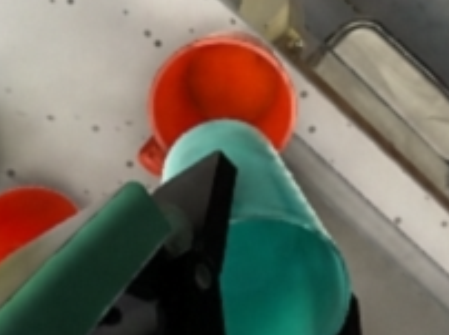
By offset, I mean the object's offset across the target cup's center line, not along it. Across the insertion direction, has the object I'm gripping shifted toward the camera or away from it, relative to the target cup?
It has shifted away from the camera.
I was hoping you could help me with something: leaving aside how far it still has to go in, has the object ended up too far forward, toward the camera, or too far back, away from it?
back
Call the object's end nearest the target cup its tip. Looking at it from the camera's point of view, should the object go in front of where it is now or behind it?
front
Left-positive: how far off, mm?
-5 mm
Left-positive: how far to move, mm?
5 mm
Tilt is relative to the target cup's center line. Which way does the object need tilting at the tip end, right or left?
Right
